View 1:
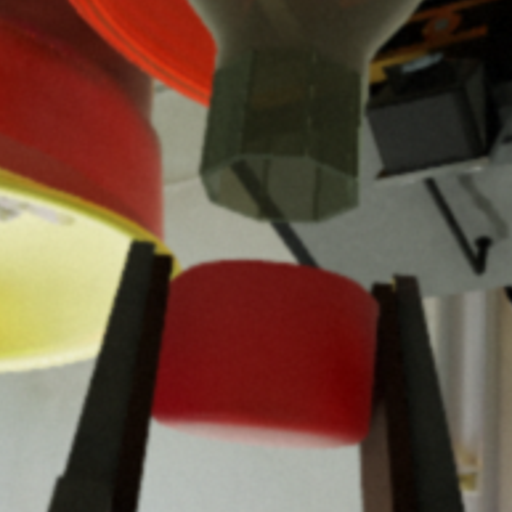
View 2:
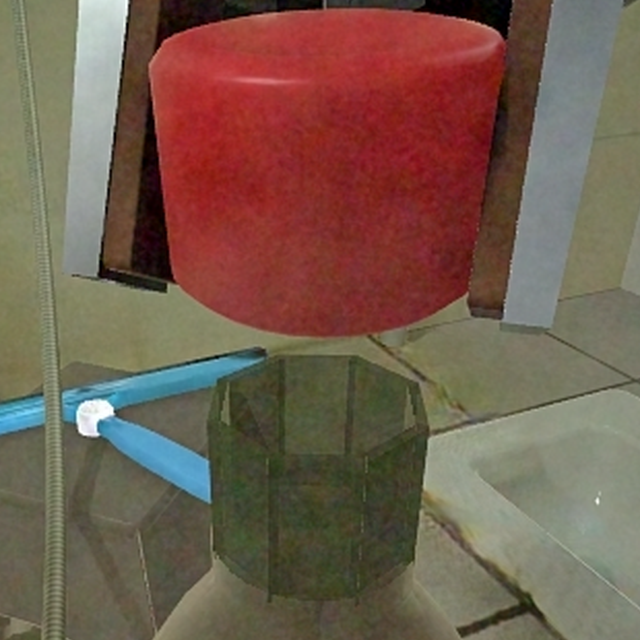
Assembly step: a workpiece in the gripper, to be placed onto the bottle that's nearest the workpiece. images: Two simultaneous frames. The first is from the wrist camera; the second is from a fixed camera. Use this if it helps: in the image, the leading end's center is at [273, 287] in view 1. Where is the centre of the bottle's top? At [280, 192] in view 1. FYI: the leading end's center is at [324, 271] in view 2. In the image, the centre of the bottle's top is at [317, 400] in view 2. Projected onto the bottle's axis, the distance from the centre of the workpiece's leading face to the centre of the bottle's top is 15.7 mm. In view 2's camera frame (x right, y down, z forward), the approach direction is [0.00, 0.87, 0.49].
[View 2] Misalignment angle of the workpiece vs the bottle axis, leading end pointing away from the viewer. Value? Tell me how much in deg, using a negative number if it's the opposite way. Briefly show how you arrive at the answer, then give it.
If it were straight, the workpiece would be seen about 70° from end-on
It's seen about 65° from end-on
Its tail end leans 70 - 65 = 5° toward the viewer, so its leading end points away from the viewer
=> 5
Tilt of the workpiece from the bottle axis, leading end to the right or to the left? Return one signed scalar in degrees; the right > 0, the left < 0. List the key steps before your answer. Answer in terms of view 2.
Leading end at [324, 271]
20 mm back along its center line: [327, 65]
If it were straight, that would be at [333, 62]
The difference has a component of 6.8 px to the left
At about 11.15 px/mm, that's 6.8 / 11.15 = 0.6 mm
Its tail end leans asin(0.6 / 20) = 2° that way, so its leading end points to the right
=> 2
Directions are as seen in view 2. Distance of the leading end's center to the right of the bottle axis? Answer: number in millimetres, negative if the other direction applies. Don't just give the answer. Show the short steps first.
Leading end at [324, 271], bottle at [317, 400]
Gap along the axis ≈ 15.7 mm
Pushed straight on, it lands at [319, 403]
Its miss has a component of 2.2 px to the right
Scale that way ≈ 8.79 px/mm
Offset = 2.2 / 8.79 = 0.3 mm
=> 0.3
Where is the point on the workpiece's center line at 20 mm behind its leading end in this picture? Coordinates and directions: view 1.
[259, 418]
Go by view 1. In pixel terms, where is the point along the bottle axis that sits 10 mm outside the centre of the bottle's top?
[274, 250]
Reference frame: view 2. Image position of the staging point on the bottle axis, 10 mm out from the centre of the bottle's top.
[320, 320]
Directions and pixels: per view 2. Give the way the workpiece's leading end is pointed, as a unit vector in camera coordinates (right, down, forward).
[0.04, 0.83, 0.56]
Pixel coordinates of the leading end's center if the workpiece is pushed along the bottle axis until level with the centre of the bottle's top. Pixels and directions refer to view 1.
[282, 194]
